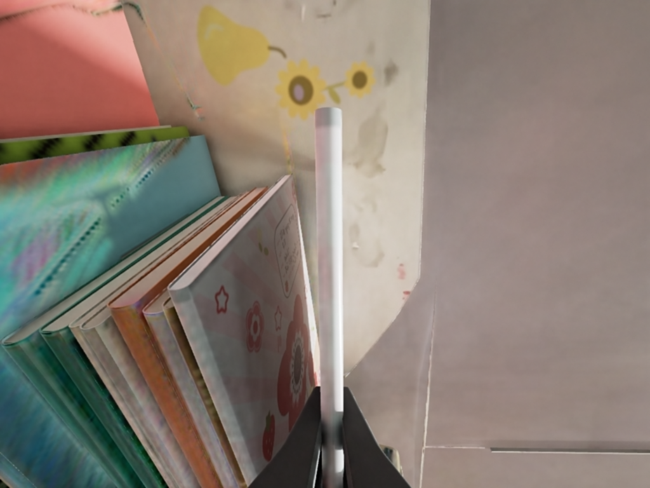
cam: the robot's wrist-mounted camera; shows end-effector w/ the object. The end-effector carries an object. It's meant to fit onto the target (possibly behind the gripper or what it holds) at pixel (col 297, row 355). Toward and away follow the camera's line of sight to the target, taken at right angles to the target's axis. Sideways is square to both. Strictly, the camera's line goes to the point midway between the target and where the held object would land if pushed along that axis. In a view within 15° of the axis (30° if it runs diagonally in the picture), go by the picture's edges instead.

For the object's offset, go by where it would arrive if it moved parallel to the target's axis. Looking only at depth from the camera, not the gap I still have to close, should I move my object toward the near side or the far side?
Toward the far side.

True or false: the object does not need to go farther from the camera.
False

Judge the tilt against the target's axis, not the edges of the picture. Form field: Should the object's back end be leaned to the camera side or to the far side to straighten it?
The back end should be leaned 5° to the camera side.

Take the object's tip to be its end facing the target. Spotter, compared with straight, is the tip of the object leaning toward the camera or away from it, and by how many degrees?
Toward the camera, 5°

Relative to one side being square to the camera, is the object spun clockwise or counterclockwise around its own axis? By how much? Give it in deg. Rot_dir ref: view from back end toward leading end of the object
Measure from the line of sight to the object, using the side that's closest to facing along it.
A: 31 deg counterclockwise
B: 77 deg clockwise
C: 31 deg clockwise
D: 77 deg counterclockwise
A

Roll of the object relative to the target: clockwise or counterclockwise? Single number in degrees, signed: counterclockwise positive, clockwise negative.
-15

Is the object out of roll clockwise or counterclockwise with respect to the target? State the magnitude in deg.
Clockwise, 15 deg

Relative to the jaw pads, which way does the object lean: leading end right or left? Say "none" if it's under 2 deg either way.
Left

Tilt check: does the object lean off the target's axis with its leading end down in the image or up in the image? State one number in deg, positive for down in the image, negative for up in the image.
-1

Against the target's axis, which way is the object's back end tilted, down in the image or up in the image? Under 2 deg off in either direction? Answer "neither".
neither
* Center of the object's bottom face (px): (327, 351)
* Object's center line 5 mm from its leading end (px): (335, 351)
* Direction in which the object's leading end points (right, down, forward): [-1.00, 0.01, 0.03]
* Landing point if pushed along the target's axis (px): (286, 352)
